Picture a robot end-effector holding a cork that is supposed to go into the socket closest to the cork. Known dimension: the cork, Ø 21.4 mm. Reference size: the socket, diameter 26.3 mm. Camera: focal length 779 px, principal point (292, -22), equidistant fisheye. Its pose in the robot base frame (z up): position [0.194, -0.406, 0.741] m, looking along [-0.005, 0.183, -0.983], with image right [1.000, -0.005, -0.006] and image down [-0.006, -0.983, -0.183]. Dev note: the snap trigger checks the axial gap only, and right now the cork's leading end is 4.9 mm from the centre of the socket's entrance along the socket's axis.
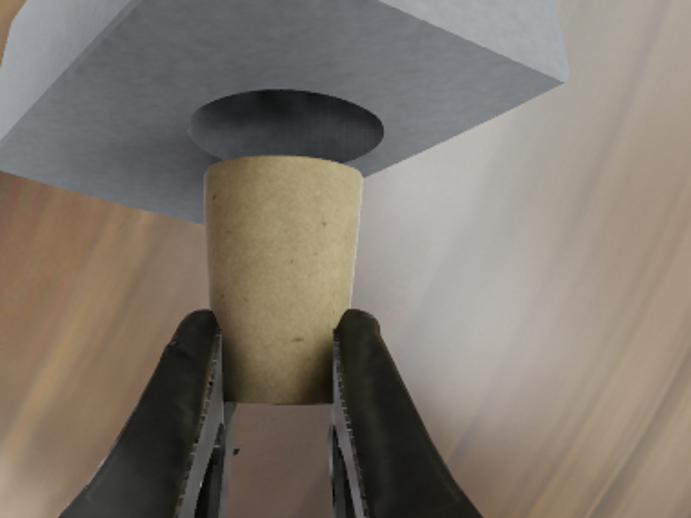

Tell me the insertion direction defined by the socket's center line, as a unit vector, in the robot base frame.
[0.02, 0.91, -0.42]
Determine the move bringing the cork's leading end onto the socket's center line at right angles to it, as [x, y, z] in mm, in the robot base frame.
[0.2, 1.3, 2.8]
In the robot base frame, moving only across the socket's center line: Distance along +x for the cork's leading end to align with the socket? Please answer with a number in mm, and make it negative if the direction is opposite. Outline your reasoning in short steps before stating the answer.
Move right ≈ 0.2 mm, along [1.00, -0.03, -0.02]
Move farther from the camera ≈ -3.1 mm, along [-0.03, -0.42, -0.91]
x: 0.2 × 1.0 + -3.1 × -0.03 = 0.3 mm
Answer: 0.3
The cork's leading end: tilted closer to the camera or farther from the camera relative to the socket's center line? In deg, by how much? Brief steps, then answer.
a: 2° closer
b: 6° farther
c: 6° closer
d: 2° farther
If it were straight, the cork would be seen about 69° from end-on
It's seen about 75° from end-on
Its rear end leans 75 - 69 = 6° farther from the camera, so its leading end points closer to the camera
Answer: c
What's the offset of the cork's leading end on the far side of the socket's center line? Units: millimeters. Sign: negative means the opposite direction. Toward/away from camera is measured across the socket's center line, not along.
3.1
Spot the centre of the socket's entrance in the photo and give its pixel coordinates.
(285, 134)
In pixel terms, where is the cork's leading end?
(283, 176)
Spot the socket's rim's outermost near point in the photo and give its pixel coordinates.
(286, 89)
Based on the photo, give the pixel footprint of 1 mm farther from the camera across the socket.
3.0
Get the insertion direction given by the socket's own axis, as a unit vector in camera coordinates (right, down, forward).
[0.02, -0.81, 0.58]
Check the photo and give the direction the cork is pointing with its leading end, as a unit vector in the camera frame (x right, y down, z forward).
[0.02, -0.87, 0.49]
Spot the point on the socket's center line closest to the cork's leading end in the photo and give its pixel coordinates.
(284, 168)
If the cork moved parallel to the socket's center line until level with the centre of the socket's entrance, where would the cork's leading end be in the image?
(283, 143)
